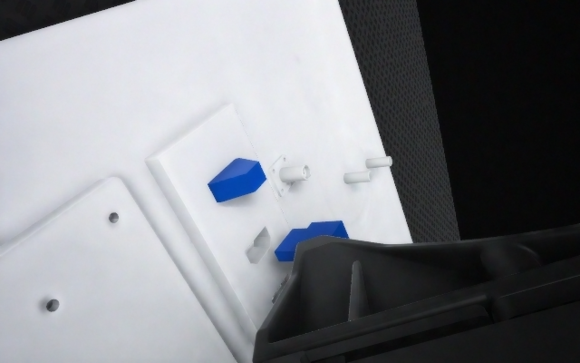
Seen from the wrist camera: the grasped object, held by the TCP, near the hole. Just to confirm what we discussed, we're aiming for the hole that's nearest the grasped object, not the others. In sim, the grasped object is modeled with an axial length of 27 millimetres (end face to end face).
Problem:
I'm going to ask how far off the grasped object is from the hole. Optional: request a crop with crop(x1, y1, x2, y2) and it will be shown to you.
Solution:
crop(210, 200, 310, 300)
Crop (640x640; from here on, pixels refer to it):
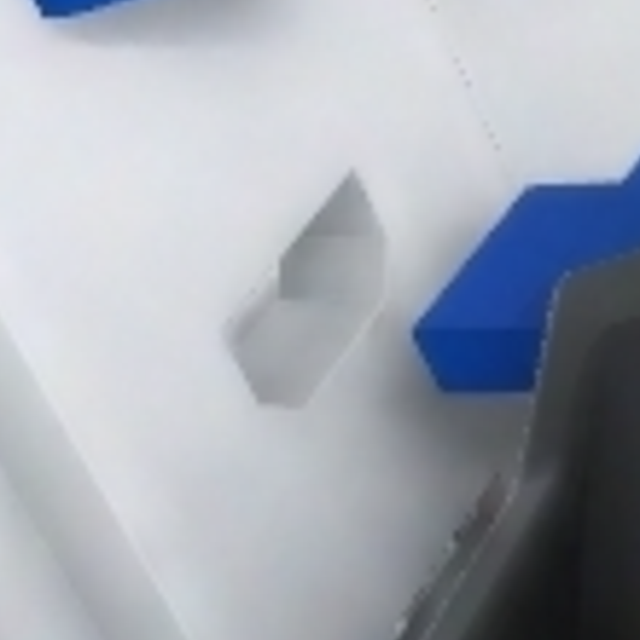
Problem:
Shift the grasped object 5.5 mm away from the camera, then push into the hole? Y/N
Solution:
No. That move goes the wrong way. Swing the grasped object's tail end 3 deg away from the camera, pivoting on its leading end. Move the grasped object 5.5 mm towards the camera. Then push it straight in.
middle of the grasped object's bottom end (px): [494, 302]
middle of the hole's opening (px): [319, 300]
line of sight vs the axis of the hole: 51 deg
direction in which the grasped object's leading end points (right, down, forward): [-0.78, 0.11, 0.61]
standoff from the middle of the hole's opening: 11.6 mm
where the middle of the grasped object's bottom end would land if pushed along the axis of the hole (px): [366, 300]
